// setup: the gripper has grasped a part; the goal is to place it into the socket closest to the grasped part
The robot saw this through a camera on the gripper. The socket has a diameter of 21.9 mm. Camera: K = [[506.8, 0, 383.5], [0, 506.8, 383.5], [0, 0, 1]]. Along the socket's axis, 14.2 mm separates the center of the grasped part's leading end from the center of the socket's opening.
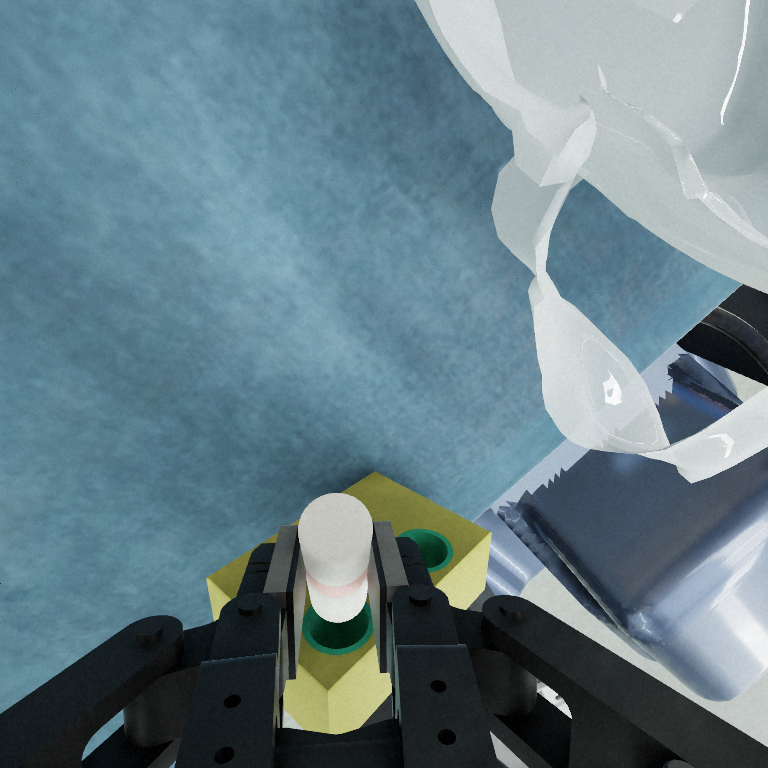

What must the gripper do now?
Swing the part's back end 27.3° to the far side, pivoting on its leading end. Then push it straight in.
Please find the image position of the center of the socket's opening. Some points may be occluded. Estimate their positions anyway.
[338, 622]
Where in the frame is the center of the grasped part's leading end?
[338, 593]
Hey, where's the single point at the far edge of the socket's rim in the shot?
[337, 598]
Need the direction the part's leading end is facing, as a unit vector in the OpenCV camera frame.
[-0.06, 0.62, 0.79]
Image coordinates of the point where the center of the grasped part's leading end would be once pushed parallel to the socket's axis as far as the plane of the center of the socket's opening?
[339, 621]
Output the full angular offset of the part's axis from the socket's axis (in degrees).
27.3°
